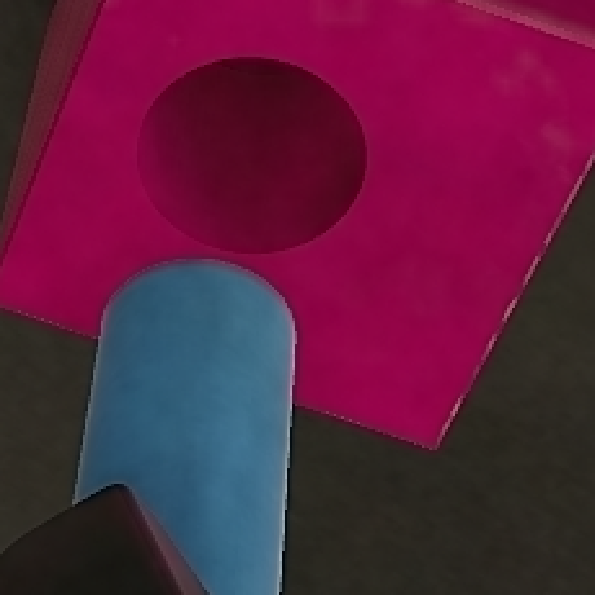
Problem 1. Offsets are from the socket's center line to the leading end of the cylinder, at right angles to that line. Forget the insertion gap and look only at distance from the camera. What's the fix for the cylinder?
Move it toward the camera.
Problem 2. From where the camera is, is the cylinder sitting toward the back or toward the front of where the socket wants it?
back
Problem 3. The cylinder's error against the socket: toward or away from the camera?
Away
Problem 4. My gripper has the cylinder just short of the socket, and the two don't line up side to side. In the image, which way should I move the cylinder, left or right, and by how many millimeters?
Right, 2.7 mm
